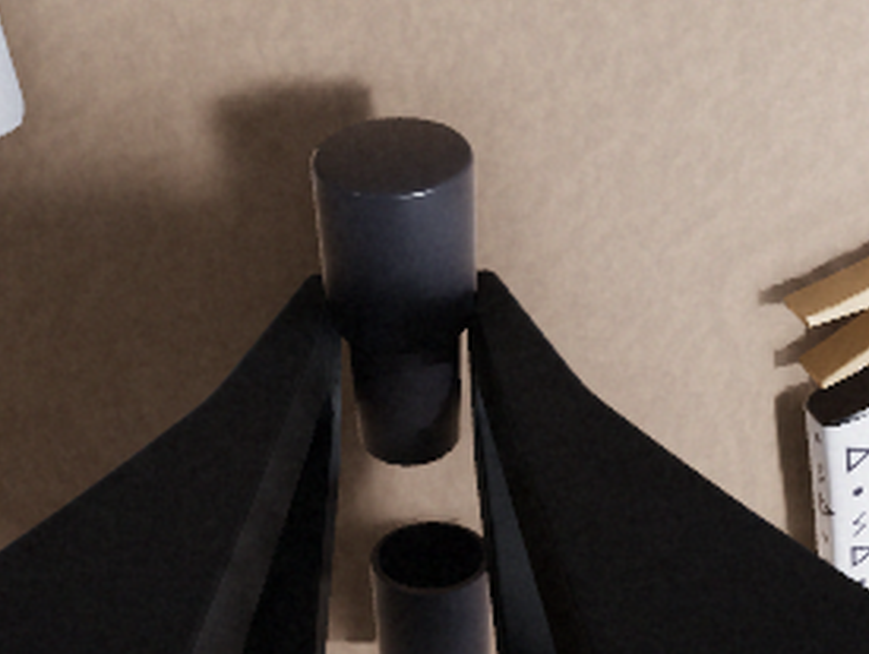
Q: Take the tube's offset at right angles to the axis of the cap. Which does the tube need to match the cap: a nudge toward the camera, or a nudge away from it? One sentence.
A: It needs a nudge away from the camera.
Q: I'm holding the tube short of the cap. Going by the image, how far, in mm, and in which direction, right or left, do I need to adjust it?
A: 2.1 mm, right
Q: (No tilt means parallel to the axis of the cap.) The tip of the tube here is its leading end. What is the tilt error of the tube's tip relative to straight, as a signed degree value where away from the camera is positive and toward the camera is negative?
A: +14°
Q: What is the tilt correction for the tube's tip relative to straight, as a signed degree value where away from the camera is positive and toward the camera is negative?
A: -14°
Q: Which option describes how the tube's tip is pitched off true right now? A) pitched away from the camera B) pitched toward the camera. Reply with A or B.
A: A
